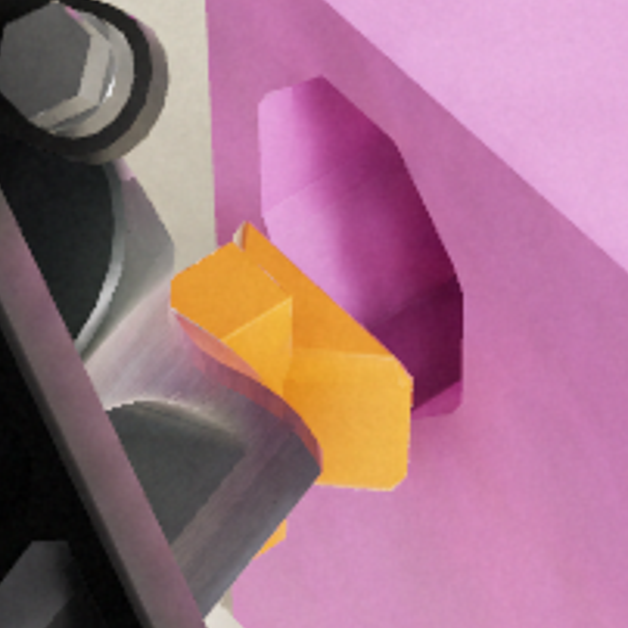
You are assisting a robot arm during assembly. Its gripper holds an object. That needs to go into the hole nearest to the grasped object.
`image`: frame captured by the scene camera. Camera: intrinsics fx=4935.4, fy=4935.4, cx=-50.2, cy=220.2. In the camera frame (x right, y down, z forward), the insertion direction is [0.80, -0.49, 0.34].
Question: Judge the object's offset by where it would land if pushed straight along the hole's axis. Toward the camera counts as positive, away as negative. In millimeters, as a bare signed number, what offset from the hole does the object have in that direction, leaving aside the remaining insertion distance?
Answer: -7.1

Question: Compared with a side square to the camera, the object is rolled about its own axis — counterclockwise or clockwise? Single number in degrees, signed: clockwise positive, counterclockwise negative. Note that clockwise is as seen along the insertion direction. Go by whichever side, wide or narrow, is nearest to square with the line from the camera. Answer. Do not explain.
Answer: -32

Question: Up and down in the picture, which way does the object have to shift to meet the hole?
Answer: Up

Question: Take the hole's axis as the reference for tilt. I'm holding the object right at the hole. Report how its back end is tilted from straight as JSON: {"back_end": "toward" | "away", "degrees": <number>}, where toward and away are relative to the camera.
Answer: {"back_end": "toward", "degrees": 2}

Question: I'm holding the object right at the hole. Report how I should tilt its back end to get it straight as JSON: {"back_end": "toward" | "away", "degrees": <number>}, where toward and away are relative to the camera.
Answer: {"back_end": "away", "degrees": 2}

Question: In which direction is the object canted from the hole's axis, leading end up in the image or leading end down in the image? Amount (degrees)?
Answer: down, 1 degree

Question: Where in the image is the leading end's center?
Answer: [329, 349]

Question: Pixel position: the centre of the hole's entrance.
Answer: [359, 253]

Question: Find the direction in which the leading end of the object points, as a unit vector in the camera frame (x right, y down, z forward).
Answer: [0.80, -0.47, 0.37]

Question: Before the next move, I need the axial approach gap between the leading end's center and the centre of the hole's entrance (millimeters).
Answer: 3.1 mm

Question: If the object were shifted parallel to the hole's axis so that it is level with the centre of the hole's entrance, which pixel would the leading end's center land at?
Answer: [361, 328]

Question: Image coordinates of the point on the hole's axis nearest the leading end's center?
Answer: [326, 275]

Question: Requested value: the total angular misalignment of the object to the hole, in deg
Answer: 3 degrees
